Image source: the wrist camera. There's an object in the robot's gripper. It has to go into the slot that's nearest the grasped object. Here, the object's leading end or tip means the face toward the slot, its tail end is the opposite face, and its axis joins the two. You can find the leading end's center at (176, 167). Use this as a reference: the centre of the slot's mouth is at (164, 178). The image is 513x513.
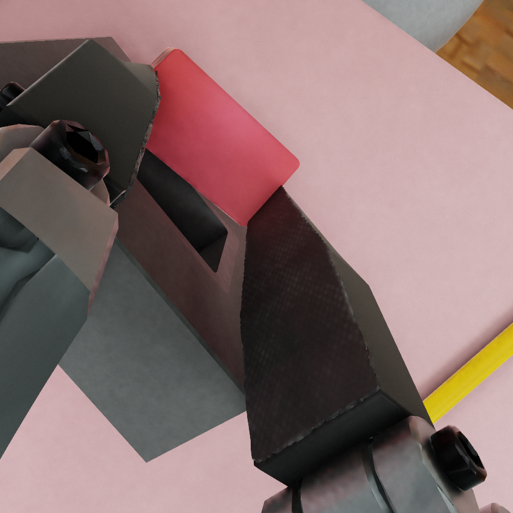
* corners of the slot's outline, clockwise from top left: (81, 112), (119, 96), (228, 231), (216, 274)
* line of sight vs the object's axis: 82°
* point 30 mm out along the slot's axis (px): (266, 102)
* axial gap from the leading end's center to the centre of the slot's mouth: 4.3 mm
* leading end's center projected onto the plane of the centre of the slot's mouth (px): (162, 177)
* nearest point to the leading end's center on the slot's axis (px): (177, 168)
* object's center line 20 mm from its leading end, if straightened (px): (244, 116)
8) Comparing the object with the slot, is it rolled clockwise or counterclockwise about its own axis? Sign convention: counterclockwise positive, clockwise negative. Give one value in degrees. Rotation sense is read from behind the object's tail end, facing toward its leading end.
13
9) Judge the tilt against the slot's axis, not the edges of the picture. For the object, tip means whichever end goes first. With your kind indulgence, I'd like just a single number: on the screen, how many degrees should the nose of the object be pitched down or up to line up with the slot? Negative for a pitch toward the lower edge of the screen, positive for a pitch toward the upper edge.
+11°
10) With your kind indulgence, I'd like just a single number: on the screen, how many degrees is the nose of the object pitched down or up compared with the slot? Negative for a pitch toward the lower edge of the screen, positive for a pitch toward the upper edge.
-11°
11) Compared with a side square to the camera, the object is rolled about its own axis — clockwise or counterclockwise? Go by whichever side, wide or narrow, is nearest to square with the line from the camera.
counterclockwise
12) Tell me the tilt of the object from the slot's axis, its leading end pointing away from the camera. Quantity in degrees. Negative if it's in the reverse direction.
-14
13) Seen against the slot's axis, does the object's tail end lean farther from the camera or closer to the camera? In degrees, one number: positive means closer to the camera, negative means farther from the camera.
-14
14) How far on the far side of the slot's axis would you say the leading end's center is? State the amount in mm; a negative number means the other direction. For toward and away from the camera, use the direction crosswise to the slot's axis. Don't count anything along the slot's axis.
-0.2
